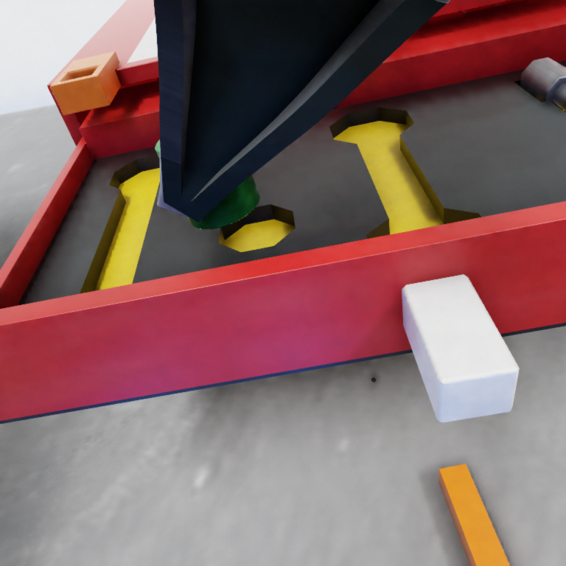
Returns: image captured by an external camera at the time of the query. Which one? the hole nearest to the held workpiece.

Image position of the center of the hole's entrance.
[256, 227]

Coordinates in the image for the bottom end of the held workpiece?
[225, 208]

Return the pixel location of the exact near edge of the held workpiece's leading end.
[228, 225]

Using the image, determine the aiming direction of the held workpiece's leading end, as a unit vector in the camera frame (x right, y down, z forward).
[0.29, 0.76, 0.58]

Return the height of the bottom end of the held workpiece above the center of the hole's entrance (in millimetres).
11

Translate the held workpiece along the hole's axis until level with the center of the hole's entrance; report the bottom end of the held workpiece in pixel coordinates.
[234, 239]

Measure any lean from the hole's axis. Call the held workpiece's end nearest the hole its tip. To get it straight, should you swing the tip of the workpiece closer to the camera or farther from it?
farther

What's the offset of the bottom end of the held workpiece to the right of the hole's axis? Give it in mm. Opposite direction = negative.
-8

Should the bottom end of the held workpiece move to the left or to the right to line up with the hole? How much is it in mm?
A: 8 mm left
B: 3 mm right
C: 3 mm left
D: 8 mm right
D

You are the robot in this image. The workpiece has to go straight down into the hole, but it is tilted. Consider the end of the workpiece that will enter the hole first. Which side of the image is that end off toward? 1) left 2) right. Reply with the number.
2

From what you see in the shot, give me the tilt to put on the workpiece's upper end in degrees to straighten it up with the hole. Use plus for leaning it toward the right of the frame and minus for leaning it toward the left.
6°

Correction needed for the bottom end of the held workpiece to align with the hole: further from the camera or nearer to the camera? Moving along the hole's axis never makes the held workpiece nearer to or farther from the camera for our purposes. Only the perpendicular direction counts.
further
